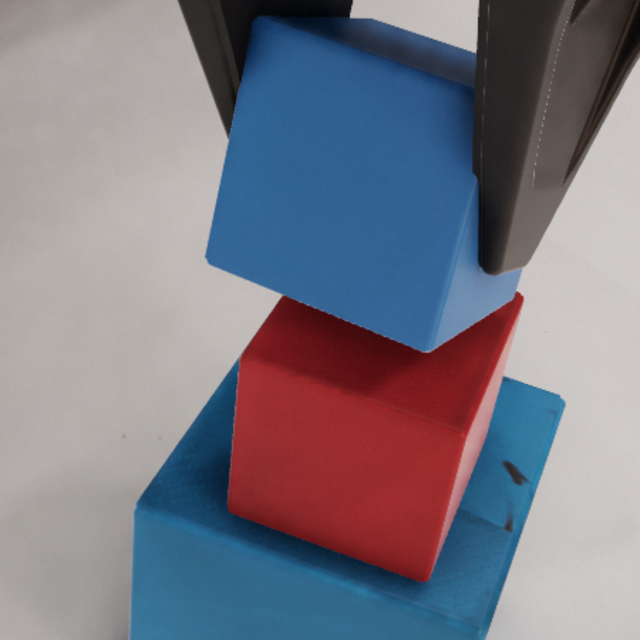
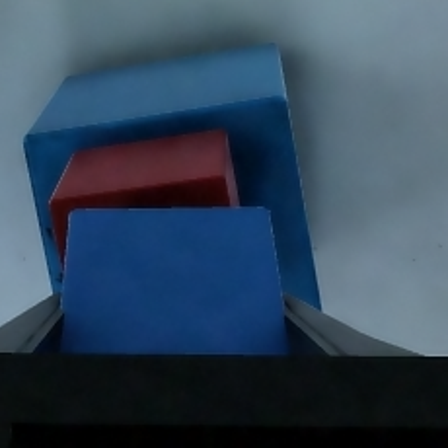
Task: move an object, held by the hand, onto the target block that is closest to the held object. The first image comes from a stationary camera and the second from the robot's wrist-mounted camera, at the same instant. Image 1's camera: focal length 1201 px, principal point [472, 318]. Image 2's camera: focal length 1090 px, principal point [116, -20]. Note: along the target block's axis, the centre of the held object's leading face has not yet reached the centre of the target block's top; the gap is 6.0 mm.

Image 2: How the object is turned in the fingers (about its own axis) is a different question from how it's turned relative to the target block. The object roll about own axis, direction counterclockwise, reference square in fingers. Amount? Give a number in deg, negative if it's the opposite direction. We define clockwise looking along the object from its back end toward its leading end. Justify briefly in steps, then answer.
Across its leading end, its midline runs from [74, 281] to [266, 279]
Square in the fingers, that would run from [74, 279] to [266, 281]
So it's rolled about 1° counterclockwise
So: 1
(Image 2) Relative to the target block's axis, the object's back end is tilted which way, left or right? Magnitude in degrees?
right, 7°
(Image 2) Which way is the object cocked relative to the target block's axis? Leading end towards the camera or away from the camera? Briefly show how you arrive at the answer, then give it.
If it were straight, the object would be seen about 24° from end-on
It's seen about 43° from end-on
Its back end leans 43 - 24 = 19° away from the camera, so its leading end points towards the camera
So: towards
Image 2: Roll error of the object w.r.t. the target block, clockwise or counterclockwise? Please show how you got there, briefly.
Across its leading end, its midline runs from [74, 281] to [266, 279]
Matched to the target block, that would run from [76, 293] to [265, 267]
So it's rolled about 10° clockwise
So: clockwise
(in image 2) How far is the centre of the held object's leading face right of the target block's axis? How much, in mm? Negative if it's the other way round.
2.8
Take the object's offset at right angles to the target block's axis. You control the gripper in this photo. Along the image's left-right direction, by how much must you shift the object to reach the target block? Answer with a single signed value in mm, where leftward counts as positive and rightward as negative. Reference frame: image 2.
+2.8 mm
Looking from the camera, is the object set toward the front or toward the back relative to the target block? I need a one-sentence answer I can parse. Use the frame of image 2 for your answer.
It is set toward the front.
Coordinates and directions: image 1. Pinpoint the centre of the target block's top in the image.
[391, 321]
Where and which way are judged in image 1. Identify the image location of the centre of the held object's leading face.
[367, 283]
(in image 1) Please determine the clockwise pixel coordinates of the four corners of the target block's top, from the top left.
[328, 224], [527, 292], [466, 437], [235, 356]
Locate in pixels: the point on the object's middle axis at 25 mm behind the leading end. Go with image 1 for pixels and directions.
[419, 84]
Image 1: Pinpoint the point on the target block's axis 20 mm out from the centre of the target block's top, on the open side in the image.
[418, 192]
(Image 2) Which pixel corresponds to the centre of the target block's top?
[152, 278]
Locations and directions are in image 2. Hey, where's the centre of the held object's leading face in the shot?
[170, 280]
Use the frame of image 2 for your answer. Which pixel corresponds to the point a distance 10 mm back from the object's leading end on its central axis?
[171, 329]
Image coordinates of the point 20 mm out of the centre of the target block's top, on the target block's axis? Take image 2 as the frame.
[141, 336]
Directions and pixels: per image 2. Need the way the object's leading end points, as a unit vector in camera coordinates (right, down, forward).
[0.03, -0.47, 0.88]
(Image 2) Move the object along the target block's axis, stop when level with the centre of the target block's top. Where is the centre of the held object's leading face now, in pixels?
[172, 264]
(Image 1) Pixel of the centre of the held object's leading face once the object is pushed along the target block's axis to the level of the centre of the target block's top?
[360, 320]
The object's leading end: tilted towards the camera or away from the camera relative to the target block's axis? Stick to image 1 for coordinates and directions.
towards
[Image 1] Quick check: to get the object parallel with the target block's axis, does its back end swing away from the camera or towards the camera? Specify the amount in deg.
towards, 20°
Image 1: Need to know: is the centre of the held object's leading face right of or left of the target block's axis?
left
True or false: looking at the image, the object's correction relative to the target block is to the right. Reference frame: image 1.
True
